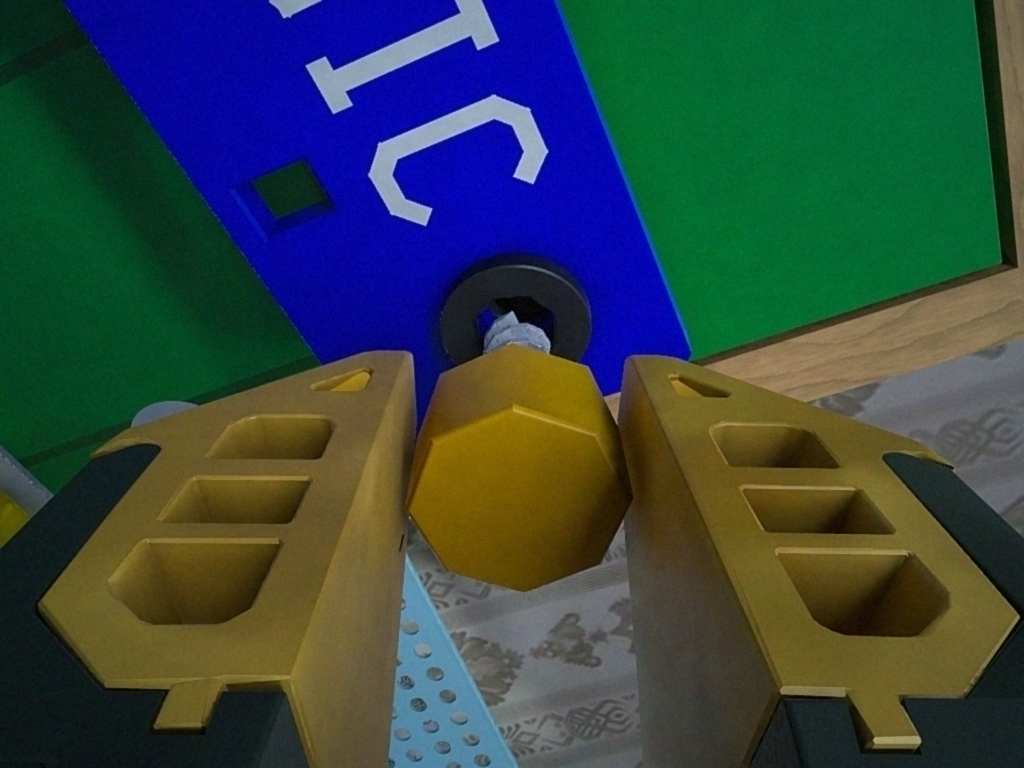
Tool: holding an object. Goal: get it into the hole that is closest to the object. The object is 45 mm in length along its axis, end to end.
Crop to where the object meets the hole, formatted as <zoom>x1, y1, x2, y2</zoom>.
<zoom>350, 280, 650, 580</zoom>
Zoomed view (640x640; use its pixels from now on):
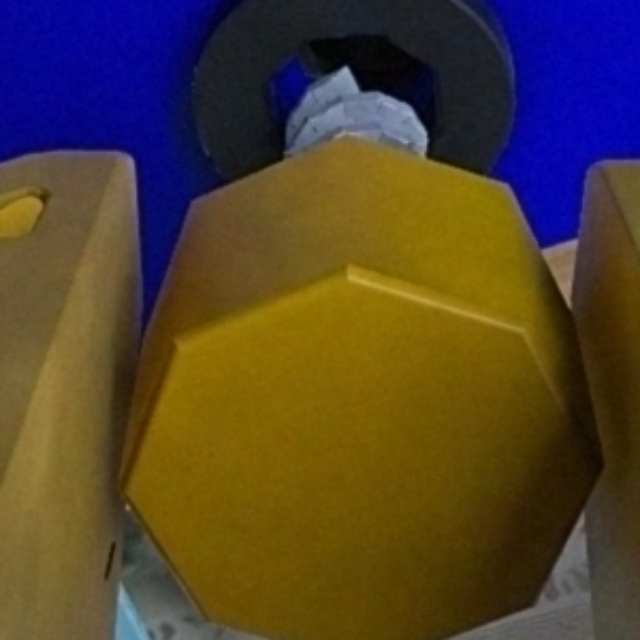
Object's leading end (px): (355, 127)
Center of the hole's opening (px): (354, 109)
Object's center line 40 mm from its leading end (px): (359, 433)
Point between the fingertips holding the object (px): (351, 220)
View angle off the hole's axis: 35.6°
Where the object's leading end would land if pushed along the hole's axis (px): (355, 112)
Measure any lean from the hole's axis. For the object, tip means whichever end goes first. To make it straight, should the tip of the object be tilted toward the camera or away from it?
The tip should be tilted 11.3° toward the camera.
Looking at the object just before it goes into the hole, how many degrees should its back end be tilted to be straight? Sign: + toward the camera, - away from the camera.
-11.3°
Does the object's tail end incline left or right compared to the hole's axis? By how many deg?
Right, 0.7°
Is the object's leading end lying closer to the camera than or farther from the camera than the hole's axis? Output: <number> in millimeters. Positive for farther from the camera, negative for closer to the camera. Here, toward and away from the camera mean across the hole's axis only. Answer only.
0
